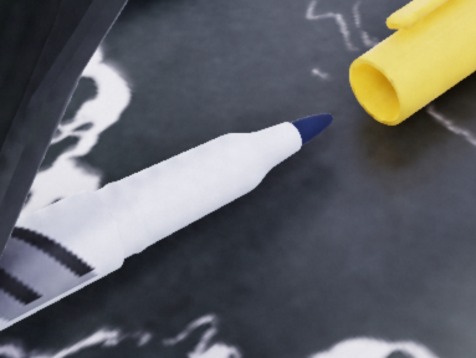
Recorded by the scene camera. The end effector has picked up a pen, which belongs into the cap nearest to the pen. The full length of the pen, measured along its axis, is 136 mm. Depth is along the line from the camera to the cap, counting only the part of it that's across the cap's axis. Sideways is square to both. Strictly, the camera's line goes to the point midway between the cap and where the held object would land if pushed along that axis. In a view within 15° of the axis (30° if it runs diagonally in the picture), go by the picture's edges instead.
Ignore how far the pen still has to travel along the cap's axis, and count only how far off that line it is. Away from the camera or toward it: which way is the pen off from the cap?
away
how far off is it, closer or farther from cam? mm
farther, 2.1 mm
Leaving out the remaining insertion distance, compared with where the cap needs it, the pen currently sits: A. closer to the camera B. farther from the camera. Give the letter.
B
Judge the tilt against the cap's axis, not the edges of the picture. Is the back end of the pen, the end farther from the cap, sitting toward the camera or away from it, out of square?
Toward the camera
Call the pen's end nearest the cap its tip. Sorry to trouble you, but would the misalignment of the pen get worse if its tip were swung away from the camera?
Yes
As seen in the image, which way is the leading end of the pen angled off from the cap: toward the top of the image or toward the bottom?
bottom
